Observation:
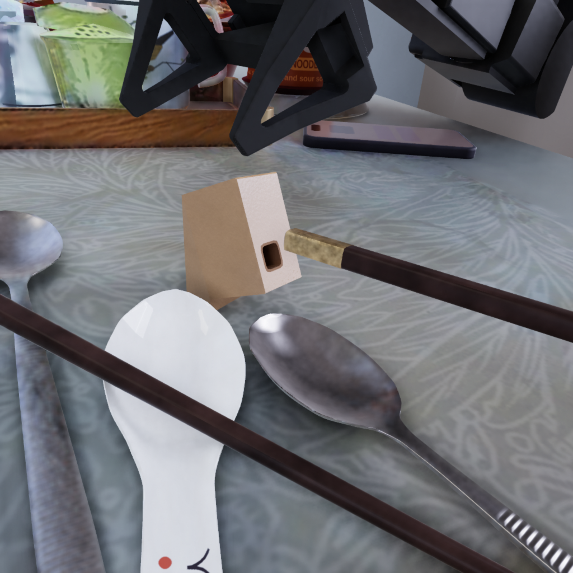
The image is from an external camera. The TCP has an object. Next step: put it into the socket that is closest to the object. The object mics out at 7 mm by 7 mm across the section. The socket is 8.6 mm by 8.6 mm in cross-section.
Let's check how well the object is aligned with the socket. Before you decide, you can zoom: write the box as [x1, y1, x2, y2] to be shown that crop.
[200, 160, 380, 340]
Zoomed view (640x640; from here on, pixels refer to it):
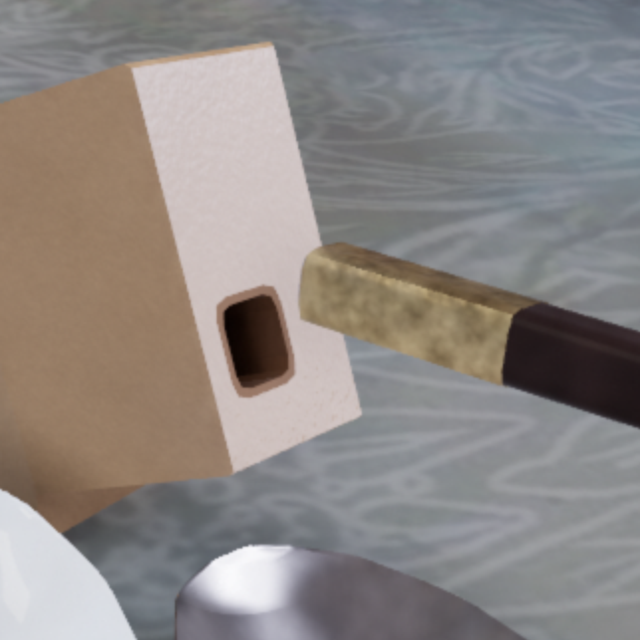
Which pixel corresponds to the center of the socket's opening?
(256, 341)
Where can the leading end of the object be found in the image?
(315, 278)
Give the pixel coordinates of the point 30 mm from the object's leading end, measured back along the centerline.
(609, 370)
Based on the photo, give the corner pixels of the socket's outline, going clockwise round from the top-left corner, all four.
(219, 308), (272, 290), (292, 372), (240, 392)
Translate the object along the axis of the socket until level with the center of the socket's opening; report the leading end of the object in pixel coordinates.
(201, 300)
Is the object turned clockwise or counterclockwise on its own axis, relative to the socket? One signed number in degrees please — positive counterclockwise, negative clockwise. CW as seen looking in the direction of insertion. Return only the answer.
-3
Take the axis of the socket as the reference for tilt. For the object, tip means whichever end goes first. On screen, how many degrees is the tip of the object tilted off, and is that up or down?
23°, up
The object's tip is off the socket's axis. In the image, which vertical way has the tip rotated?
Up
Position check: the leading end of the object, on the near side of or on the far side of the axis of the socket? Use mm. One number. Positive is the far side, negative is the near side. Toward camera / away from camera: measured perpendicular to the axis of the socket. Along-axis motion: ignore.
-7.1
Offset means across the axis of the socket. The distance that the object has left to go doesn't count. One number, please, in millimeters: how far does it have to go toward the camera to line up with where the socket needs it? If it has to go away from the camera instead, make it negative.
-7.1 mm
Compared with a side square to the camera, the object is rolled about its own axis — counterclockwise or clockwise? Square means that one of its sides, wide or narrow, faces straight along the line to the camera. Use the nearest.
Counterclockwise
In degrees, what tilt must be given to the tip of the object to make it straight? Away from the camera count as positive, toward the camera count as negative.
+3°
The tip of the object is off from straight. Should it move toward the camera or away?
away
